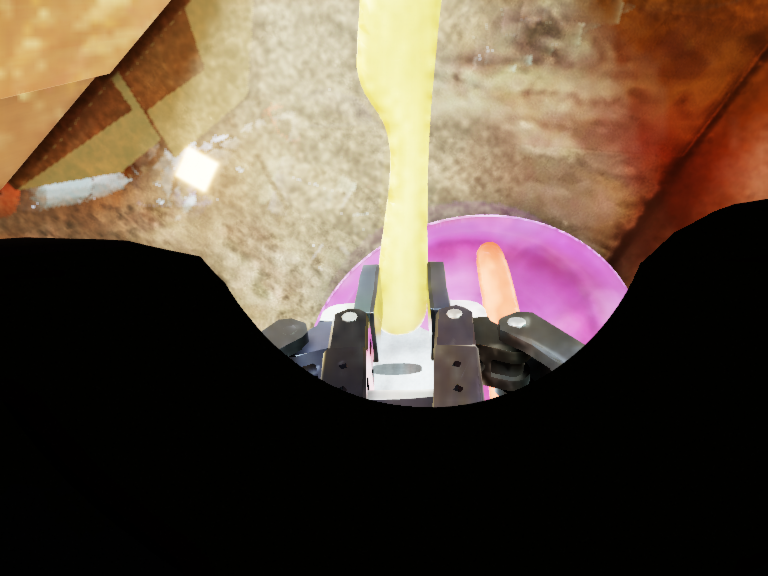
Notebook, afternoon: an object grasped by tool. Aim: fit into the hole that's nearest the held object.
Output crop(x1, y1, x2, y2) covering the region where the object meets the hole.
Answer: crop(310, 190, 520, 400)
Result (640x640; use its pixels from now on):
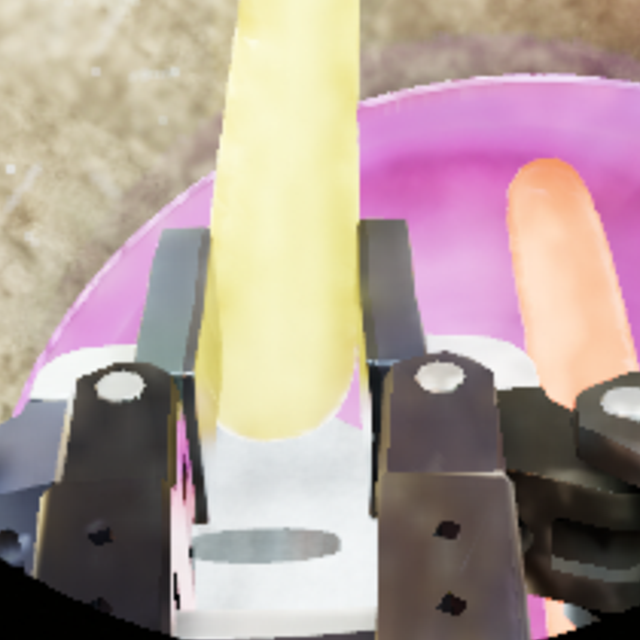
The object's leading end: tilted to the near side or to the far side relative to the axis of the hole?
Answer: near side
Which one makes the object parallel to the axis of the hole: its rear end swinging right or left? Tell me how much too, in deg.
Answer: 4.2° right
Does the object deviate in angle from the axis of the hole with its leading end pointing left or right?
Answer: right
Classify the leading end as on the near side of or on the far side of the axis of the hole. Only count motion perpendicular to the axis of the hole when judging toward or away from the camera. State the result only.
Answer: far side
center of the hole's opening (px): (263, 545)
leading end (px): (274, 437)
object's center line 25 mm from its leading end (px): (275, 314)
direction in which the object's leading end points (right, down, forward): [0.02, 0.74, 0.67]
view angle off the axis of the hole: 35.2°
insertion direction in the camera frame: [-0.05, 0.70, 0.71]
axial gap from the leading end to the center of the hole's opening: 13.2 mm
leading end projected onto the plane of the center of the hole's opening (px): (267, 492)
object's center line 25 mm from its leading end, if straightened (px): (288, 321)
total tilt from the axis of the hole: 4.8°
